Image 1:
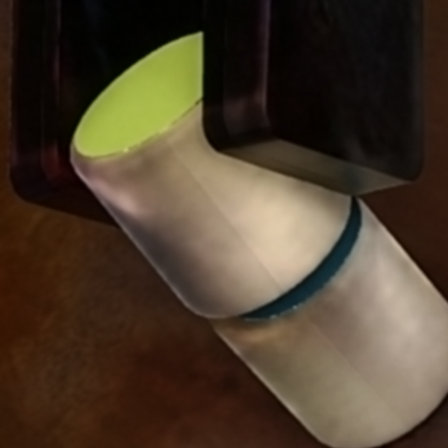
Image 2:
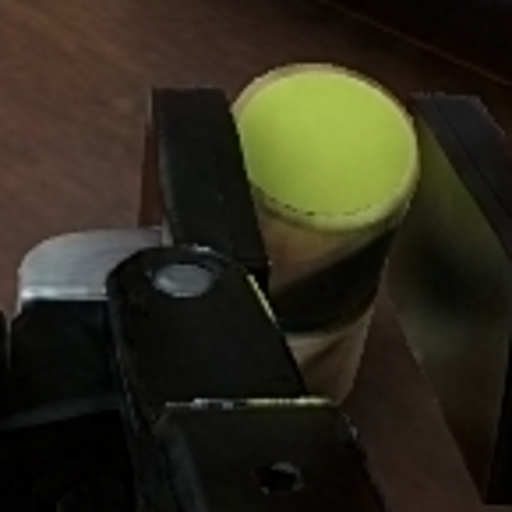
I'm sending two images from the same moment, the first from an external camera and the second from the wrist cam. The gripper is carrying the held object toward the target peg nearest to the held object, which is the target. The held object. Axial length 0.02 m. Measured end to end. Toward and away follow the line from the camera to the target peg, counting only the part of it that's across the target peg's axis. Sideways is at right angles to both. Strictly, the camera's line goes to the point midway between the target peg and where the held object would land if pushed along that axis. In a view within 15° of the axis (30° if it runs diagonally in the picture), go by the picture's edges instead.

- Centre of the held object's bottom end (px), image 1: [269, 249]
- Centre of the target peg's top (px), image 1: [280, 256]
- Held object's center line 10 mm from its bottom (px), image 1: [209, 171]
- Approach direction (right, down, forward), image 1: [0.57, 0.63, 0.53]
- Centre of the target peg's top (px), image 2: [293, 256]
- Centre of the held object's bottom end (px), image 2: [292, 242]
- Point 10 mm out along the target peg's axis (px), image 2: [304, 197]
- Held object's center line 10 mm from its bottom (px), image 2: [308, 192]
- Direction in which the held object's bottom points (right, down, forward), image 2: [-0.07, 0.61, 0.79]
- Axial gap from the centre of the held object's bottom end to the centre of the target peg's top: 1.7 mm
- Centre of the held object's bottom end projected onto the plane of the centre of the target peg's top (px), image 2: [290, 252]
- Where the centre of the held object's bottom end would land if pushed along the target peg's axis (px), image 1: [280, 260]

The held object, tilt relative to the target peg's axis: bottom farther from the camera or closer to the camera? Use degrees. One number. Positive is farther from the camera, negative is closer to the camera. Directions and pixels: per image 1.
-6

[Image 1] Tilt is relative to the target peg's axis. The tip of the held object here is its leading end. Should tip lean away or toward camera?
away

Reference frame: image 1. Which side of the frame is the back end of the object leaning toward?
Right

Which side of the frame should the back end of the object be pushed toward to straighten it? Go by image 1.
Left
